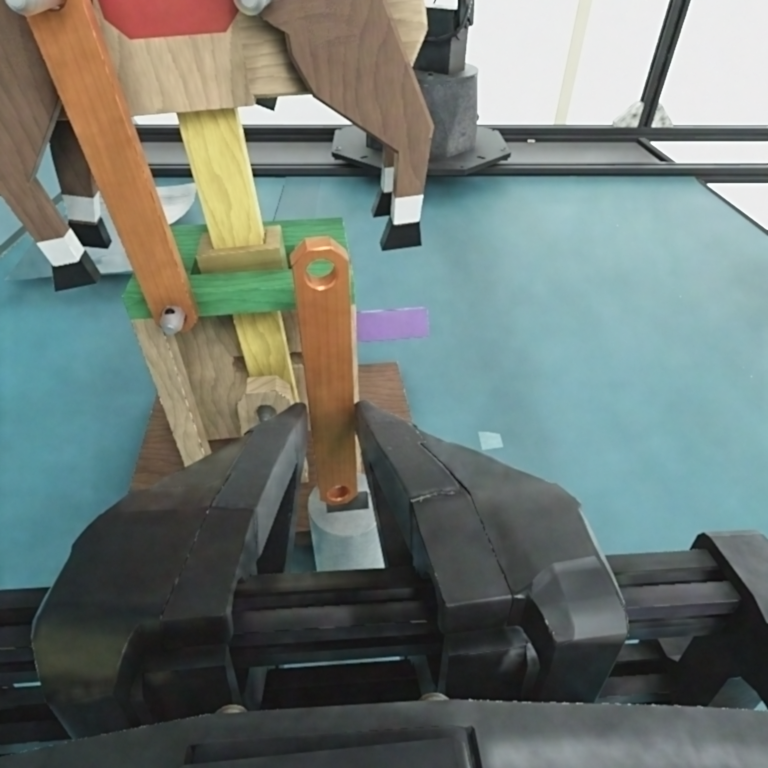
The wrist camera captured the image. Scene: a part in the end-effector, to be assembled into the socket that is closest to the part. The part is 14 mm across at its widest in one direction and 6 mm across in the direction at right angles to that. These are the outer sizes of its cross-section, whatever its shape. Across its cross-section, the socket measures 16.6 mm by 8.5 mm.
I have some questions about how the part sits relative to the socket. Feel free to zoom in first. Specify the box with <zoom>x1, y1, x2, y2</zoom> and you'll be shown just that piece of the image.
<zoom>250, 400, 390, 540</zoom>
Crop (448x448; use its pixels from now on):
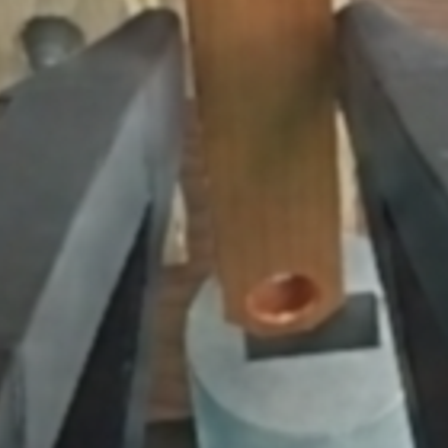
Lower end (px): x=283, y=313
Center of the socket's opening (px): x=310, y=325
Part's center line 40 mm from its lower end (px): x=264, y=79
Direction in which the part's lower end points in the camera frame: [-0.01, 0.74, 0.67]
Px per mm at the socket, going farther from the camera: 6.9
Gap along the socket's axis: 3.2 mm
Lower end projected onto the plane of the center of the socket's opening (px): x=284, y=330
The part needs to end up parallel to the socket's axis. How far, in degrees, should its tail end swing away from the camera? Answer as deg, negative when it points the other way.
1.2
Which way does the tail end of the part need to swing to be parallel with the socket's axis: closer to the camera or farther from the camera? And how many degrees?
Farther, 1.2°
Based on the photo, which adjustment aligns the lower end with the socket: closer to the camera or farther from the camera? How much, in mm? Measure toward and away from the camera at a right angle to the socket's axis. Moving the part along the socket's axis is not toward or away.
Farther, 0.3 mm
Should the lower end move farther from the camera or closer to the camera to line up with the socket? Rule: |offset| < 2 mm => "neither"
neither
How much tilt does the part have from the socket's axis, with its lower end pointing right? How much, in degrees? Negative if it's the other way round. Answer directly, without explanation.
-0.1
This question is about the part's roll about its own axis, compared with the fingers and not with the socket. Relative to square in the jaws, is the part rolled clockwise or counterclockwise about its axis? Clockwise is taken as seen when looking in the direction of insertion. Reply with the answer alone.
Counterclockwise
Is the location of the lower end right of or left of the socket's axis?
Left
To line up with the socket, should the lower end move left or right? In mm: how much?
Right, 3.1 mm
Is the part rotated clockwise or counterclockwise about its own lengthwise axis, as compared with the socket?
Counterclockwise
